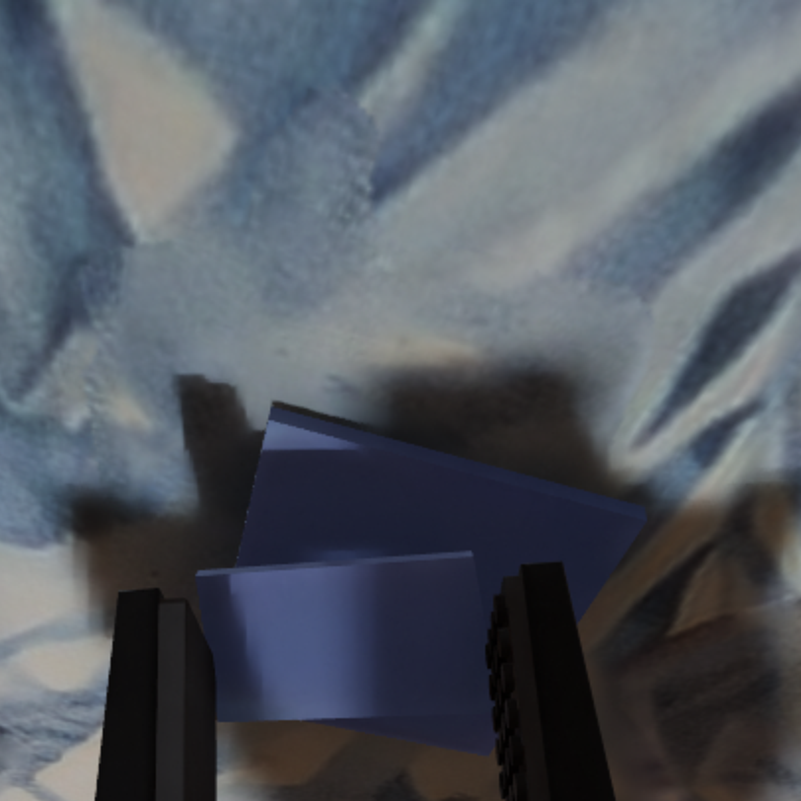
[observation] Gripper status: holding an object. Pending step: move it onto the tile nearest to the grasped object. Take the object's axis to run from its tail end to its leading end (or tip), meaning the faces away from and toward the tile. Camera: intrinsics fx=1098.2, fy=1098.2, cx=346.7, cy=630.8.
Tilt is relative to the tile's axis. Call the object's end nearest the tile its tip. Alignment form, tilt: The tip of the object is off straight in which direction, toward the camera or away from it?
The tip is off straight by 31° away from the camera.
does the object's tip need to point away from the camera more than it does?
no
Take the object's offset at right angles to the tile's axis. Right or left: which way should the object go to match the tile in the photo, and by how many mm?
Right, 7.1 mm
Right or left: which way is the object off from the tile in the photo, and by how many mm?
Left, 7.1 mm
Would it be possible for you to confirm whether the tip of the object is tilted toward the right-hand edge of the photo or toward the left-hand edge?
It is tilted toward the left-hand edge.
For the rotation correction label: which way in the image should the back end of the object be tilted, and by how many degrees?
Left, 2°
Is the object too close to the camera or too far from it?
Too close
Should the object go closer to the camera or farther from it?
Farther
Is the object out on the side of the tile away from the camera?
No
